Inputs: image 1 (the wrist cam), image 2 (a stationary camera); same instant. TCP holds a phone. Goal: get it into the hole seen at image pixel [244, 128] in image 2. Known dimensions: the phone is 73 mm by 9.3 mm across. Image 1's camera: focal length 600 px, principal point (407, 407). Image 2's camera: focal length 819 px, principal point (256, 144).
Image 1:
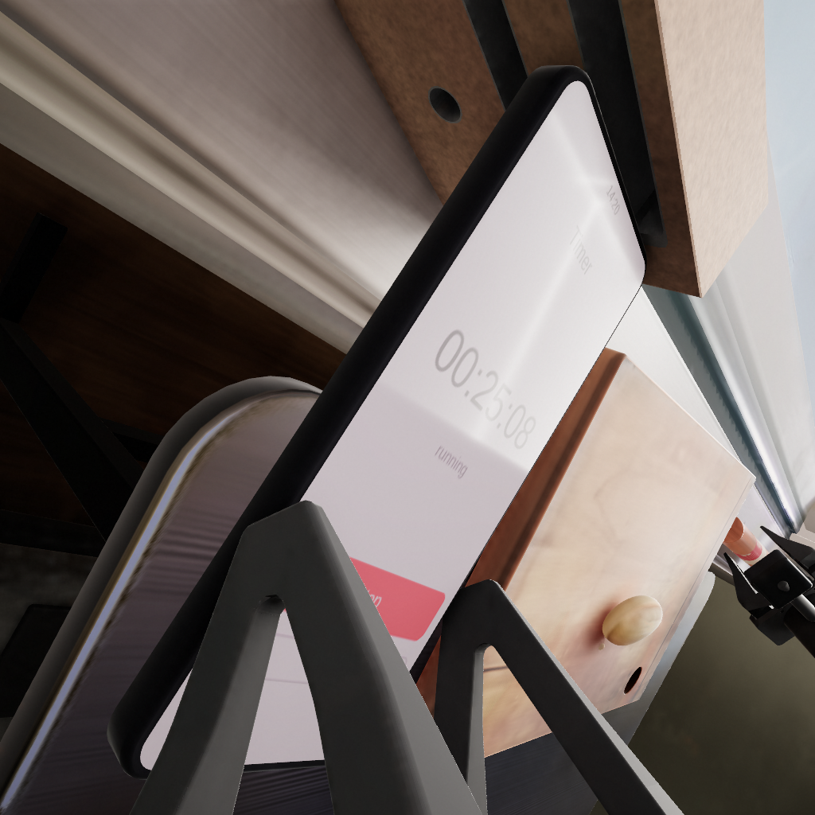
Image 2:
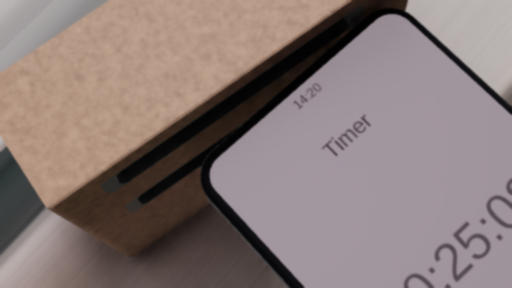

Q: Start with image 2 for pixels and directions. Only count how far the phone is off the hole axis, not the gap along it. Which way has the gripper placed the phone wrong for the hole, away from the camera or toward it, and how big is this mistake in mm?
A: Toward the camera, 22 mm.

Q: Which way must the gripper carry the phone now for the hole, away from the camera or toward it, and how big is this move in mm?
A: Away from the camera, 22 mm.

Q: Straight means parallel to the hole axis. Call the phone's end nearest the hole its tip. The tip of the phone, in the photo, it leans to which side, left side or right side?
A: left

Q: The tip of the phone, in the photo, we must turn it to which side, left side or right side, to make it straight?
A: right

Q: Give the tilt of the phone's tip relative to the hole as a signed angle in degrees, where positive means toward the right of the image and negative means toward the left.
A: -7°

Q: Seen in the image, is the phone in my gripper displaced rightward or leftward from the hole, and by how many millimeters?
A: Rightward, 17 mm
